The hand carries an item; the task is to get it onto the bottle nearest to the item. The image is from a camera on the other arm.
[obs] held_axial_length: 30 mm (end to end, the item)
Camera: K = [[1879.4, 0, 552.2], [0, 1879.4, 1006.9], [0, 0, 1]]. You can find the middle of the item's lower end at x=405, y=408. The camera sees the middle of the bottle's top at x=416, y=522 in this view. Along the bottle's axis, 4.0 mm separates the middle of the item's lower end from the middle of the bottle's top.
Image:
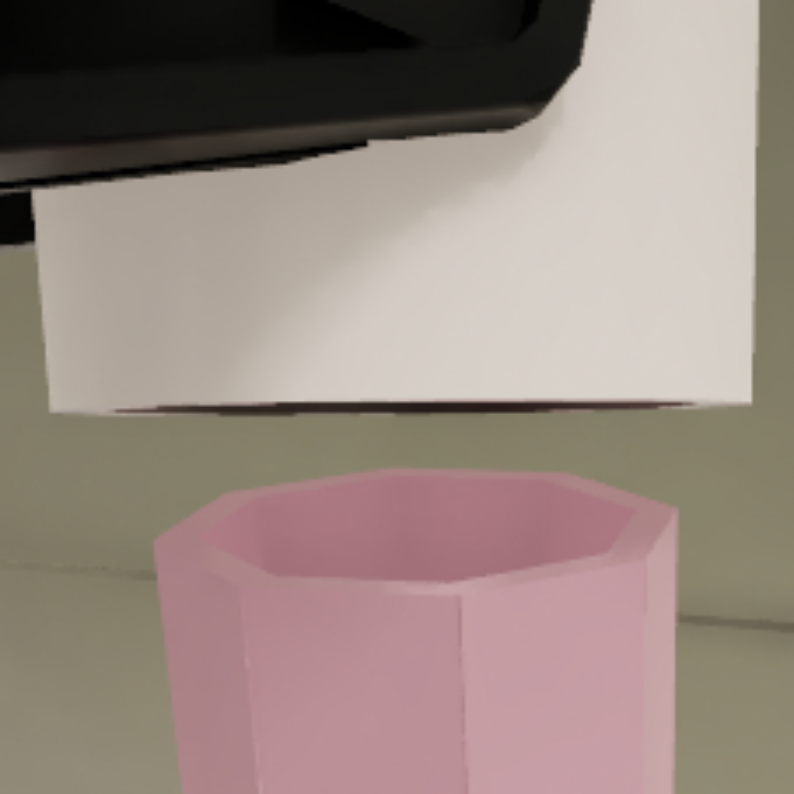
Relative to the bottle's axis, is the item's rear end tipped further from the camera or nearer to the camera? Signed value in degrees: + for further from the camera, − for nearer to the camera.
+11

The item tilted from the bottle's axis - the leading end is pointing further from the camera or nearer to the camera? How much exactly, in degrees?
11° nearer

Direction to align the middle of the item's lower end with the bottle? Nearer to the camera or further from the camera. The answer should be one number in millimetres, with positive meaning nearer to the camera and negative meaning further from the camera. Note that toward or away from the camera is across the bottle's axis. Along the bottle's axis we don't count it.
-0.2

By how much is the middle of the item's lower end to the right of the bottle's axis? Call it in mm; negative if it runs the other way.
-0.2
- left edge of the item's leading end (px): x=56, y=412
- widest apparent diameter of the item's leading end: 698 px
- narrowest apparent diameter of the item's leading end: 15 px
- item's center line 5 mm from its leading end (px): x=400, y=252
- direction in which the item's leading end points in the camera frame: [0.01, 0.96, 0.29]
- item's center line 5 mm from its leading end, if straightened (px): x=396, y=252
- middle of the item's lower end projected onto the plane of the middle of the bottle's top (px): x=412, y=524
